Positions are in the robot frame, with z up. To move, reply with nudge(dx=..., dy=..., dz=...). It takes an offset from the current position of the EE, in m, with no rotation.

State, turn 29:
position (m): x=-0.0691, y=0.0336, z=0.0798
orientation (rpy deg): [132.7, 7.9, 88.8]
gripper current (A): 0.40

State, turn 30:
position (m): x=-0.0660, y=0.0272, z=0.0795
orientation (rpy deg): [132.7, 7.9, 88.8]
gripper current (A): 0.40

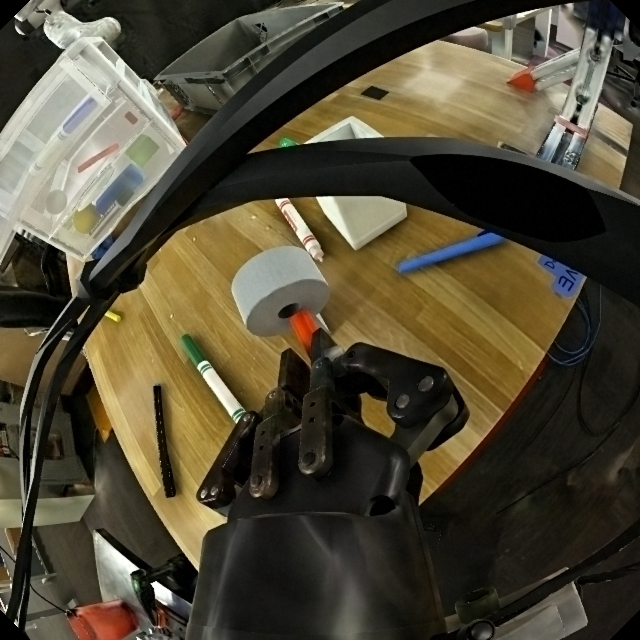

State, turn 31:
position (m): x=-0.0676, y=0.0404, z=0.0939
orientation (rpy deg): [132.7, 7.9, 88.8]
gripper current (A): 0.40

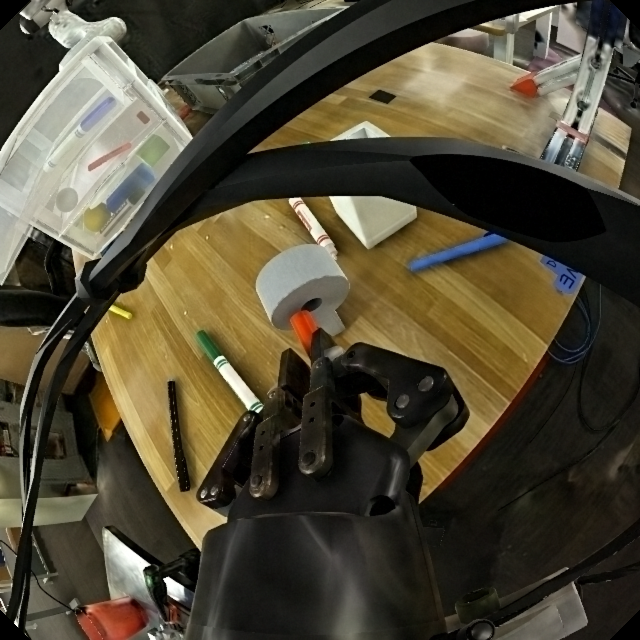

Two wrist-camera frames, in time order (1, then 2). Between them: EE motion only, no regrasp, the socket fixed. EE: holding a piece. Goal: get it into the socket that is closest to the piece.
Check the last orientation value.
[132.7, 7.9, 88.8]

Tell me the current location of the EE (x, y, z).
x=-0.0676, y=0.0404, z=0.0939

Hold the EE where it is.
nudge(dx=0.0000, dy=0.0000, dz=0.0000)
